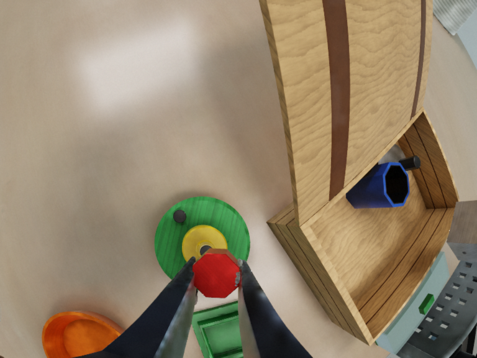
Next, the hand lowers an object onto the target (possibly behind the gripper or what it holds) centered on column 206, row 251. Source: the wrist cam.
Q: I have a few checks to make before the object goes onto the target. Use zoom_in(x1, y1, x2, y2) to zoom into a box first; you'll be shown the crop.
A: zoom_in(160, 200, 260, 300)
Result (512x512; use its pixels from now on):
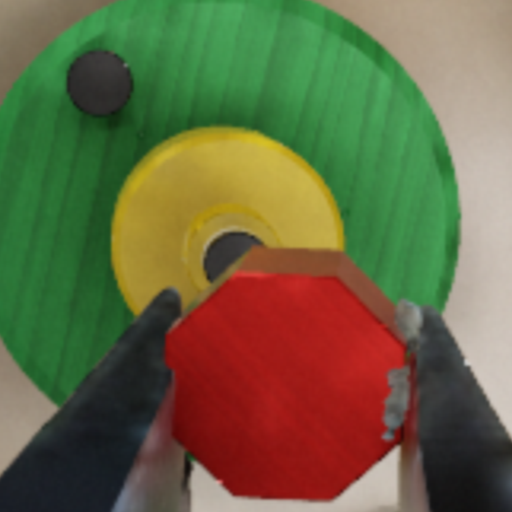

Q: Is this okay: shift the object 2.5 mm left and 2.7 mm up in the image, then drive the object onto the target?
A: No. Swing the object's rear end 12 deg right, pivoting on its leading end. Then make that move, and push it straight on.
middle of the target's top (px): [237, 265]
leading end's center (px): [295, 349]
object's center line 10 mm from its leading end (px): [287, 376]
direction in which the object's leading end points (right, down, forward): [-0.02, 0.14, 0.99]
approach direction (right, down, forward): [-0.23, 0.12, 0.97]

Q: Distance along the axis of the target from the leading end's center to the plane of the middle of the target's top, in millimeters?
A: Can't tell exactly when looking along the axis: probably 28 to 43 mm. A side view would help.
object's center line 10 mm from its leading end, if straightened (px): [311, 377]
